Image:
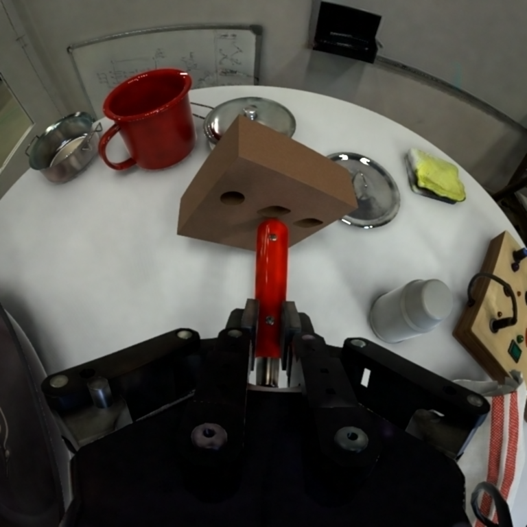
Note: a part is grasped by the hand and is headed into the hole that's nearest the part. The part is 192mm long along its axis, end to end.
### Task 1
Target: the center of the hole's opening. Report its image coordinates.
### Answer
(273, 211)
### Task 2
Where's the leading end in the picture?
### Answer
(273, 220)
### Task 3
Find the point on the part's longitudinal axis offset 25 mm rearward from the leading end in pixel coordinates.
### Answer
(272, 254)
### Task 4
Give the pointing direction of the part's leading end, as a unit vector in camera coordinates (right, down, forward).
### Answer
[0.05, -0.89, 0.45]
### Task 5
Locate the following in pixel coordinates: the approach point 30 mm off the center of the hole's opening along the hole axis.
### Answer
(277, 256)
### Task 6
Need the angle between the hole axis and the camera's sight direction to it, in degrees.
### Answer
58
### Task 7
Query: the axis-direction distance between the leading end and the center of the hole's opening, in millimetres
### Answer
1.4
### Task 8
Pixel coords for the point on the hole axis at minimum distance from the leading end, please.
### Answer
(273, 213)
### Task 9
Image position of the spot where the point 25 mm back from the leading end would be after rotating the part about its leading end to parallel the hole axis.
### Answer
(275, 256)
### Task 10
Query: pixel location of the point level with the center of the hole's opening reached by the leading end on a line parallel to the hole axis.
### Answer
(273, 218)
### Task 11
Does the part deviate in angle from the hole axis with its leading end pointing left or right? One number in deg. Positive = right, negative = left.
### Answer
5
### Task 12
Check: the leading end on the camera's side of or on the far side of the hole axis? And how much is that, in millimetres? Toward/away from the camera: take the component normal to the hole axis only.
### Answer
8.8 mm to the far side
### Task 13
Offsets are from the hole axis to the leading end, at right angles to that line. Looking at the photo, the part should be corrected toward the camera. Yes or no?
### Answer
Yes
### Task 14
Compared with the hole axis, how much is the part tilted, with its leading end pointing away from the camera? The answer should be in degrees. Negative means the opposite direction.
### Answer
6
